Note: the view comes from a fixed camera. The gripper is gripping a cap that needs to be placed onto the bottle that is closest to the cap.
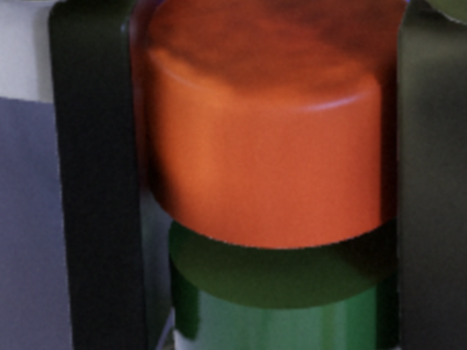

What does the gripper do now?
Tilt the cap's rear end 2° toward the camera, pivoting on its bottom. Shift the cap 2 mm toward the camera. Then push it straight on.
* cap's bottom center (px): (287, 170)
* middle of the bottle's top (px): (290, 234)
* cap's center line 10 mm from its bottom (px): (284, 77)
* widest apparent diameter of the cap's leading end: 280 px
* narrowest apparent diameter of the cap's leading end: 152 px
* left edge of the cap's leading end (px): (146, 176)
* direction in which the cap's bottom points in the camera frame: [0.01, 0.87, 0.48]
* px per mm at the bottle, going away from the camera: 6.4
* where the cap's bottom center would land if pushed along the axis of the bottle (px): (289, 223)
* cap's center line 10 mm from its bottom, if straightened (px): (283, 80)
